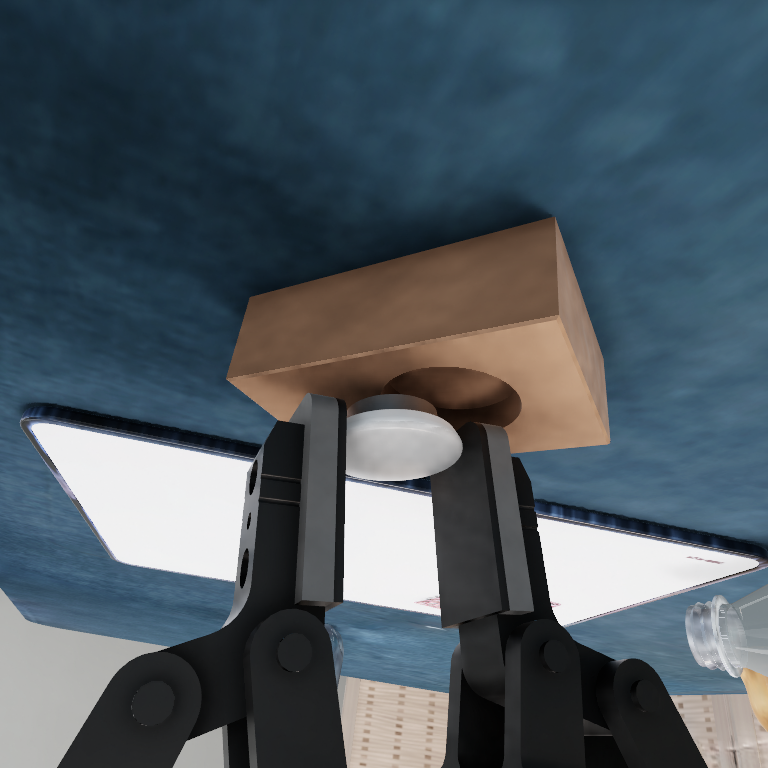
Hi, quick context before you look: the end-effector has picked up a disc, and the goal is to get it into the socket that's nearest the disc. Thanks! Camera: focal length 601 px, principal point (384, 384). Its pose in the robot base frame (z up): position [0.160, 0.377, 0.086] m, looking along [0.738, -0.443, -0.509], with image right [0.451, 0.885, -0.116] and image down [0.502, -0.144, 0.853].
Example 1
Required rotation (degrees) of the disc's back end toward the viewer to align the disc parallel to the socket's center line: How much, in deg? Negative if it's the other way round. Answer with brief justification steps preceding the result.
If it were straight, the disc would be seen about 62° from end-on
It's seen about 63° from end-on
Its back end leans 63 - 62 = 1° away from the viewer, so its leading end points toward the viewer
Answer: 1
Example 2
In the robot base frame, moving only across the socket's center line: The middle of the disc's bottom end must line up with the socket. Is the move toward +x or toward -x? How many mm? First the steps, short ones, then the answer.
Move to the right ≈ 12.1 mm, along [0.45, 0.89, 0.00]
Move away from the viewer ≈ 0.0 mm, along [0.89, -0.45, 0.00]
x: 12.1 × 0.45 + 0.0 × 0.89 = 5.4 mm
Answer: 5.4 mm +x
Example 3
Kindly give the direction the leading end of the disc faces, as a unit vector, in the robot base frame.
[-0.07, -0.11, -0.99]
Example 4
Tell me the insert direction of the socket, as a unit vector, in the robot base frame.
[0.00, 0.00, -1.00]
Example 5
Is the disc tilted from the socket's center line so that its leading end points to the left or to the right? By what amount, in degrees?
8° left
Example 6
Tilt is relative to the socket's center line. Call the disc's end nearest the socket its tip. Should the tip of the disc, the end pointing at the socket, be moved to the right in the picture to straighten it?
Yes
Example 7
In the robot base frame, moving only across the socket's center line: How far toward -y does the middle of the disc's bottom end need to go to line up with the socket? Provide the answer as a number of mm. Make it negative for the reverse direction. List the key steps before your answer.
Move to the right ≈ 12.1 mm, along [0.45, 0.89, 0.00]
Move away from the viewer ≈ 0.0 mm, along [0.89, -0.45, 0.00]
y: 12.1 × 0.89 + 0.0 × -0.45 = 10.8 mm
Answer: -10.8
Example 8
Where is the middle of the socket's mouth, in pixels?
(450, 404)
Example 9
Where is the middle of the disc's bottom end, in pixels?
(391, 416)
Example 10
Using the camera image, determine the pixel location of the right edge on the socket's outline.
(520, 411)
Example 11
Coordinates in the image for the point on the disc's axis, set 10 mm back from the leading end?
(392, 460)
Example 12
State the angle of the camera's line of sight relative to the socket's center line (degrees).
61
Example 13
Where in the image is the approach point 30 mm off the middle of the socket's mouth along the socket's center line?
(440, 544)
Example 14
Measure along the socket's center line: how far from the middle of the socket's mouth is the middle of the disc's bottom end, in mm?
4.1 mm
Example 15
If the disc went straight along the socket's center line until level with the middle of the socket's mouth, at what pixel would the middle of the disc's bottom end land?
(393, 399)
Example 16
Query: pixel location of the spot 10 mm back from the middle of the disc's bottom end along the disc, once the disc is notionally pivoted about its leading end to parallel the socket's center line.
(385, 459)
